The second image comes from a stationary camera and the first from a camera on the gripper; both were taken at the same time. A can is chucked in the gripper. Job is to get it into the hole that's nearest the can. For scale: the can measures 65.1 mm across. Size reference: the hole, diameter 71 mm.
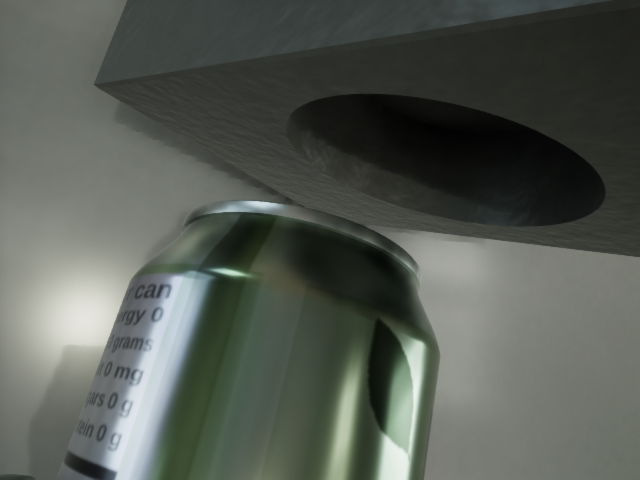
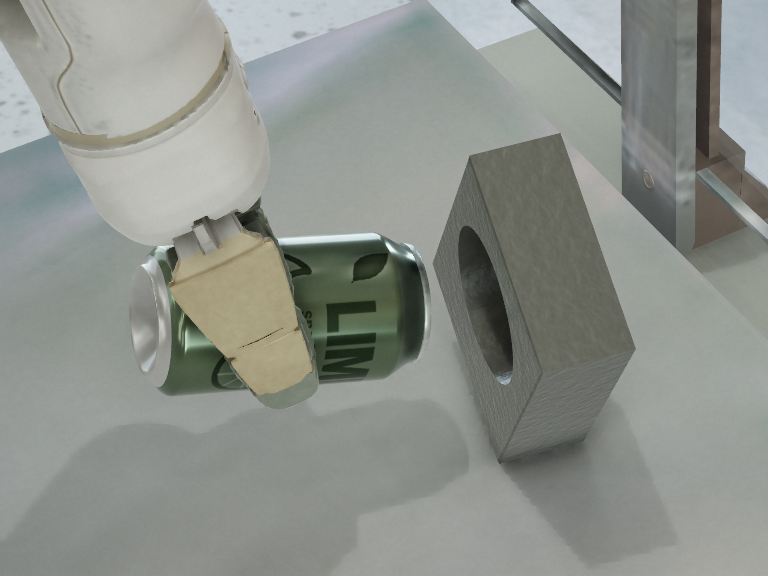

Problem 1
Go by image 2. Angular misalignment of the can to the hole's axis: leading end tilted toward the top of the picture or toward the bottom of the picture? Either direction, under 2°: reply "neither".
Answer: down

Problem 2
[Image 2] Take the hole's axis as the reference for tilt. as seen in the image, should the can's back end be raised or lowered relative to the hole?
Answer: it should be lowered.

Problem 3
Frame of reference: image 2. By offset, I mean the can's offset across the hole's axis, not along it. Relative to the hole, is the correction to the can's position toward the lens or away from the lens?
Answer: Toward the lens

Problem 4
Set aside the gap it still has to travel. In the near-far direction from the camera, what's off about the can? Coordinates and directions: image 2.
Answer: It's too far from the camera.

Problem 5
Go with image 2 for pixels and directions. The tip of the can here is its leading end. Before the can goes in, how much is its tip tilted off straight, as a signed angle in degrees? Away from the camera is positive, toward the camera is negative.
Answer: +8.1°

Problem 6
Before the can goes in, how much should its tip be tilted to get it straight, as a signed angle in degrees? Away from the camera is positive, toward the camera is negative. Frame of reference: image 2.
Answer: -8.1°
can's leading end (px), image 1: (302, 256)
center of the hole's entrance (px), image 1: (433, 173)
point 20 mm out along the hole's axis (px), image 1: (410, 256)
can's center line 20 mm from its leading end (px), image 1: (280, 343)
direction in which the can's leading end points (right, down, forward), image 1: [0.22, -0.90, 0.37]
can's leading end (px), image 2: (410, 303)
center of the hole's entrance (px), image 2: (485, 305)
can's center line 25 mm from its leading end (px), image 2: (356, 307)
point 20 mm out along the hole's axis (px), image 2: (441, 316)
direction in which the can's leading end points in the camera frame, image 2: [0.94, -0.06, 0.33]
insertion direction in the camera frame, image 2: [0.95, -0.24, 0.20]
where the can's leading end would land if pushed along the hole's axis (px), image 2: (469, 288)
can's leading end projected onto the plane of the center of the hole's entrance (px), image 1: (336, 145)
